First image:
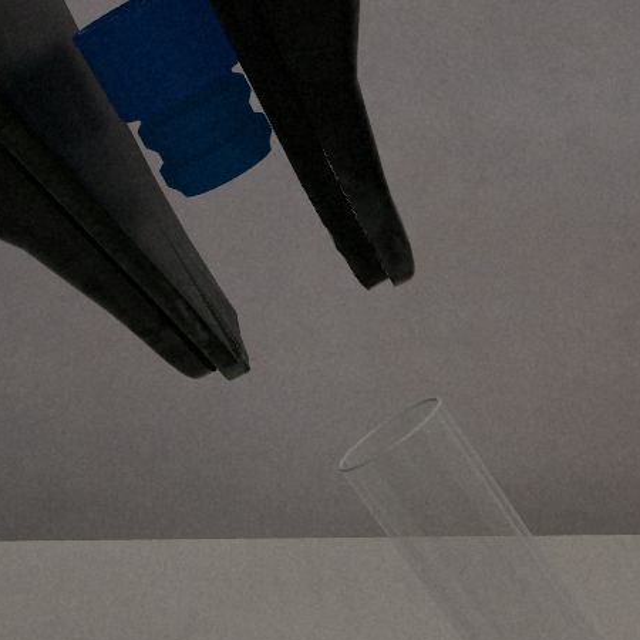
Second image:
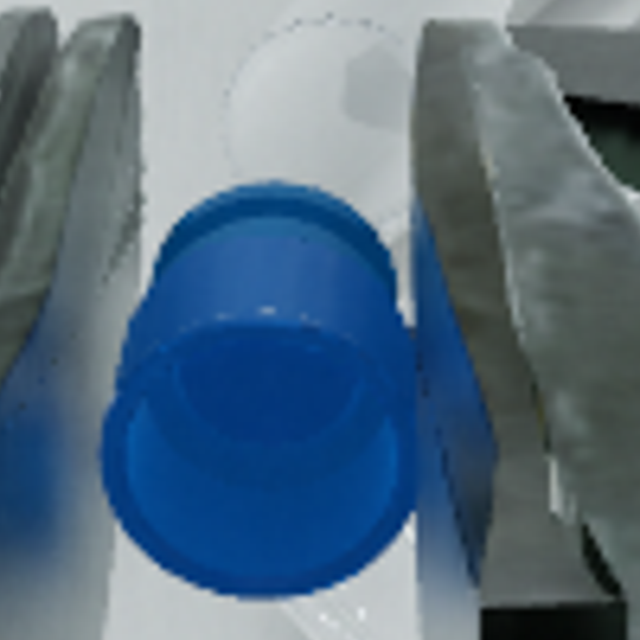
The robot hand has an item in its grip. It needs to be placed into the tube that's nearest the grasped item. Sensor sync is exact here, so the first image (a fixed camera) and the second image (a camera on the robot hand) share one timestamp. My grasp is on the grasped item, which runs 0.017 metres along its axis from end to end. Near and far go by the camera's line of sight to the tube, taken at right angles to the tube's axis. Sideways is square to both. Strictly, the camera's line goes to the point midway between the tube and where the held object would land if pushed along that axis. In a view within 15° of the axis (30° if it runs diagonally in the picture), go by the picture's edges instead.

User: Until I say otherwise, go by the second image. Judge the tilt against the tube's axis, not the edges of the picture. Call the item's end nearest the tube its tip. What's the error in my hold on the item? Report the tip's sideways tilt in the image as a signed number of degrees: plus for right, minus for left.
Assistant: -11°
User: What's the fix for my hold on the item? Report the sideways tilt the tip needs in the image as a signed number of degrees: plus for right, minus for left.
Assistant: 11°
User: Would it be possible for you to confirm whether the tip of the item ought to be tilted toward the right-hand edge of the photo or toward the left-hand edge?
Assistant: It ought to be tilted toward the right-hand edge.
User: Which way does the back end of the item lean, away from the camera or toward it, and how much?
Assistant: Away from the camera, 5 degrees.
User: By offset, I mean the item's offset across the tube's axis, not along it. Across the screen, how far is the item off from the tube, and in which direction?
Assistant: 1.4 mm to the right
